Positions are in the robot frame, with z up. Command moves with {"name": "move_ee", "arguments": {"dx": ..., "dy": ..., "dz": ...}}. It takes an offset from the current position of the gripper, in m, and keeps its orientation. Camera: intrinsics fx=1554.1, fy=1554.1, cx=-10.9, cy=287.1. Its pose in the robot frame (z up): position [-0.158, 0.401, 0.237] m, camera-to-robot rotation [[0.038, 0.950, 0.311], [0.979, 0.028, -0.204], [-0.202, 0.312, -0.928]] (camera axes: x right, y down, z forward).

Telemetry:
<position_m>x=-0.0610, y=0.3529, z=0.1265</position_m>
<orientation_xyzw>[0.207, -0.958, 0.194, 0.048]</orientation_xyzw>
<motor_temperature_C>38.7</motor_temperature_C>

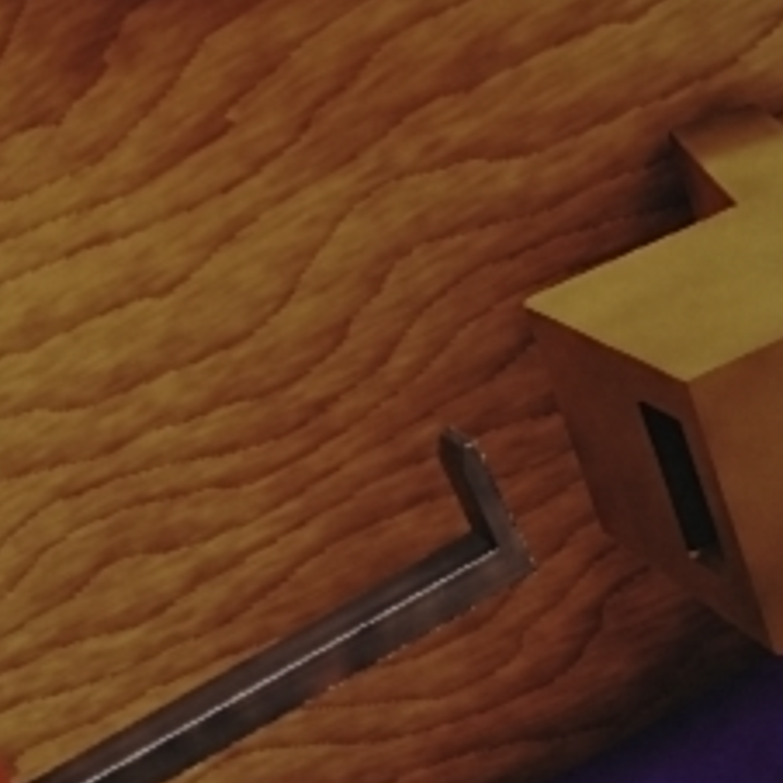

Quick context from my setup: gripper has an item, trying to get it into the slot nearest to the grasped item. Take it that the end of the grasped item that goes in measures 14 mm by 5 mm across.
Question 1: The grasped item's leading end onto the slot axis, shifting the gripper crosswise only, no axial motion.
{"name": "move_ee", "arguments": {"dx": 0.0013, "dy": 0.0034, "dz": 0.0077}}

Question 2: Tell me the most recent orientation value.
[0.207, -0.958, 0.194, 0.048]

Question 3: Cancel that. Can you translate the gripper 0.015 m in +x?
{"name": "move_ee", "arguments": {"dx": 0.0150, "dy": 0.0000, "dz": 0.0000}}
